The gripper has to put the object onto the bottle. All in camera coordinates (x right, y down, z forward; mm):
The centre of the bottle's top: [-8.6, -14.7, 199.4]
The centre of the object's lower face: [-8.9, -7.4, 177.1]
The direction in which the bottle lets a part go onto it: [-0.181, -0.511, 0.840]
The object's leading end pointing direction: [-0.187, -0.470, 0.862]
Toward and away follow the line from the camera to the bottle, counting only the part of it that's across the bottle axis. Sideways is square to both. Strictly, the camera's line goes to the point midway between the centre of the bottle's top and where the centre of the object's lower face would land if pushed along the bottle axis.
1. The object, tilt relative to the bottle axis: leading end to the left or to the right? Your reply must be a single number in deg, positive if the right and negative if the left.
-1.0

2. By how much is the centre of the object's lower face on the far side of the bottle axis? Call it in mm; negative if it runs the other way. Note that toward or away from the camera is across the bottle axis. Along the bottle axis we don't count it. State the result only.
-6.3

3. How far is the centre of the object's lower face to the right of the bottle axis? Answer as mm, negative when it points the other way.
-3.0
